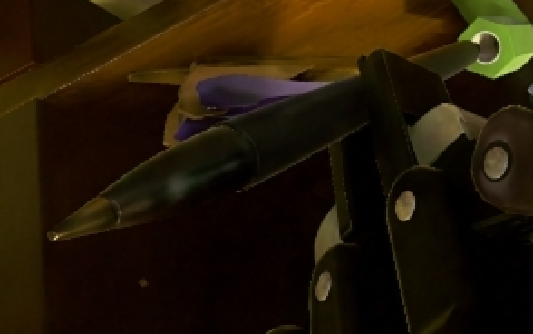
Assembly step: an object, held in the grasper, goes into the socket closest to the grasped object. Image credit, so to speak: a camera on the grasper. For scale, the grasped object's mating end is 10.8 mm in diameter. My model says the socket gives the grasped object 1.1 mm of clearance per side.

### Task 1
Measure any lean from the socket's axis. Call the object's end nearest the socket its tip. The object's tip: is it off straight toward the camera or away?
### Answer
Away, by 3°.

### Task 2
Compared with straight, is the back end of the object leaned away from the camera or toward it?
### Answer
Toward the camera

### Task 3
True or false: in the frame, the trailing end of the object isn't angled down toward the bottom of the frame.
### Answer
False

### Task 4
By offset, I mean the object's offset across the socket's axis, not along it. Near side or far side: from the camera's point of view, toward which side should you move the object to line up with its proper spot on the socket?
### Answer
Near side

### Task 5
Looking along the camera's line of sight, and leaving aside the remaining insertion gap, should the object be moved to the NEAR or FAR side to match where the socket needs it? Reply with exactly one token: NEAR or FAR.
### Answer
NEAR
